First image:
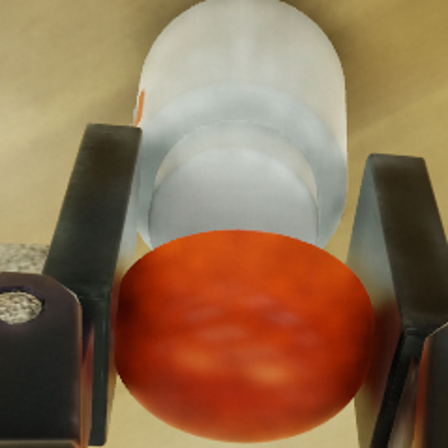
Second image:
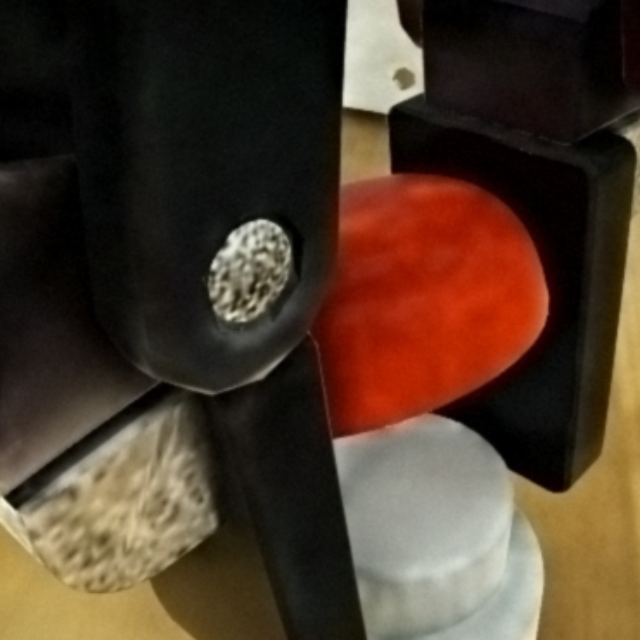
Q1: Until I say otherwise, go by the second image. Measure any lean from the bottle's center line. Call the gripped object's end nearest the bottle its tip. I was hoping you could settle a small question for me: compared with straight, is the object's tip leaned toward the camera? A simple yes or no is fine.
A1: Yes
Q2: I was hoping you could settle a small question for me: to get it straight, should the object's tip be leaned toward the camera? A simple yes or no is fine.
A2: No
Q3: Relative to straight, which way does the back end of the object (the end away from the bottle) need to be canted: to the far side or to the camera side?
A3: Camera side
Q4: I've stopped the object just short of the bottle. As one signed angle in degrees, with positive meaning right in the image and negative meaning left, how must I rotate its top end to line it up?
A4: 15°
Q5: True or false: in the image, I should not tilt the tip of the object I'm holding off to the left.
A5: False
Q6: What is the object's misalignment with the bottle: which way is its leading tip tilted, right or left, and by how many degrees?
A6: Right, 15 degrees
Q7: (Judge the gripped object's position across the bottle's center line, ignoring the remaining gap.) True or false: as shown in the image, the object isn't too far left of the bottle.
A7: False
